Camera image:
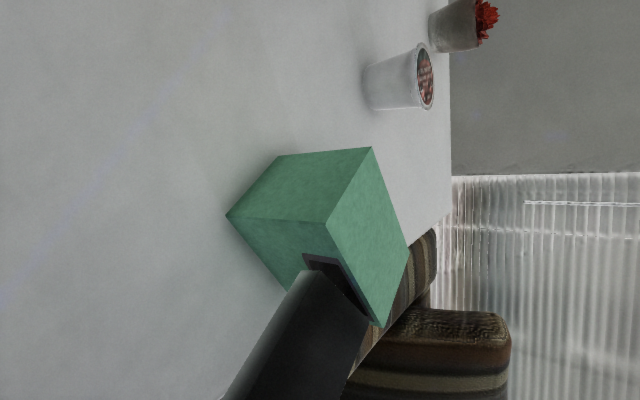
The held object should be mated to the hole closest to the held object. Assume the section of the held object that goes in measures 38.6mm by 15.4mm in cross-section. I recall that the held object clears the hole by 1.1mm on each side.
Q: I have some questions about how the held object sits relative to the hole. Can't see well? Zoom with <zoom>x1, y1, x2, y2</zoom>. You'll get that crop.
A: <zoom>220, 190, 430, 400</zoom>
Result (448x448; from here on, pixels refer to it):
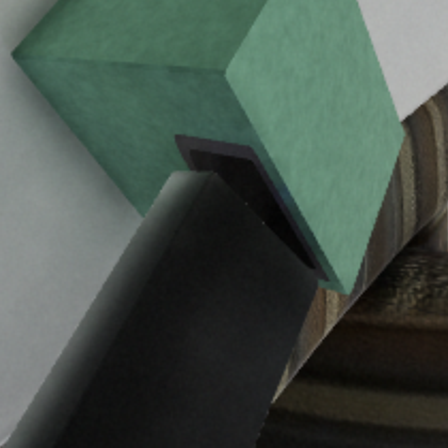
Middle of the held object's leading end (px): (246, 224)
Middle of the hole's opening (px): (252, 211)
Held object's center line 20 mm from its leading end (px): (200, 313)
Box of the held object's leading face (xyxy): [175, 168, 320, 278]
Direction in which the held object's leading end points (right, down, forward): [0.47, -0.69, 0.55]
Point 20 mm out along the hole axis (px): (210, 298)
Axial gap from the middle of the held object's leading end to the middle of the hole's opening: 0.32 cm
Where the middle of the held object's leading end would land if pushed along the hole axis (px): (252, 211)
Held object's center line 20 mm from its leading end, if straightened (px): (203, 313)
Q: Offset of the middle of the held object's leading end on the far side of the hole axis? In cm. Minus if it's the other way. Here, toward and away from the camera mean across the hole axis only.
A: 0.02
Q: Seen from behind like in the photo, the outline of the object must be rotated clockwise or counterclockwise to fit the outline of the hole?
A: clockwise
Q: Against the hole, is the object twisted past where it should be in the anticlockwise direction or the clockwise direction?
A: anticlockwise
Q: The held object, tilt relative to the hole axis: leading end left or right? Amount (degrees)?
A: Right, 1°
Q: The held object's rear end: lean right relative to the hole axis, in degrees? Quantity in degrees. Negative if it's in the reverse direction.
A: -1
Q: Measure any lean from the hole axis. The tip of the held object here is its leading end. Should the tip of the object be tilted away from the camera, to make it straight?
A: Yes
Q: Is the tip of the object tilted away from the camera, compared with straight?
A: No
